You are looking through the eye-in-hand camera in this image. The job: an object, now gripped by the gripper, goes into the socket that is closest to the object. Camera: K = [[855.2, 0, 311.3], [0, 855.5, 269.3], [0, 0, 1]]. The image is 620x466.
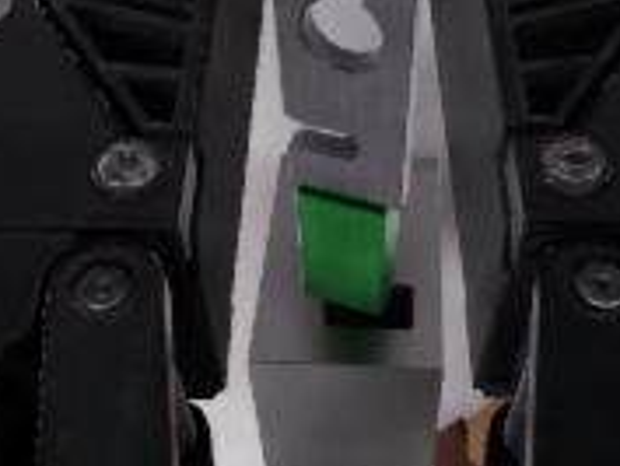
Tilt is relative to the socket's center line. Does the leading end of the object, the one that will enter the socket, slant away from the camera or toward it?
away

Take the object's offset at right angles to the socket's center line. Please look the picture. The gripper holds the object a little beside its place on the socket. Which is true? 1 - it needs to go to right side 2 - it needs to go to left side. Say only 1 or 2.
1

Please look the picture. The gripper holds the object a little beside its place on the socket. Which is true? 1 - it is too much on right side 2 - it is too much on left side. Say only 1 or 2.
2

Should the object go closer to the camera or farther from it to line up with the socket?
Closer

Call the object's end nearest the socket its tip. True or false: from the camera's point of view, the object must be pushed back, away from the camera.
False

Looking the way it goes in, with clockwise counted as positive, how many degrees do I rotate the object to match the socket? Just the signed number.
-16

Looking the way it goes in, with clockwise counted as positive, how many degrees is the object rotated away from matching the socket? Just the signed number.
+16

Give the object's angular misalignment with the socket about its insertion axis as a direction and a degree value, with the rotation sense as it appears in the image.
clockwise 16 deg
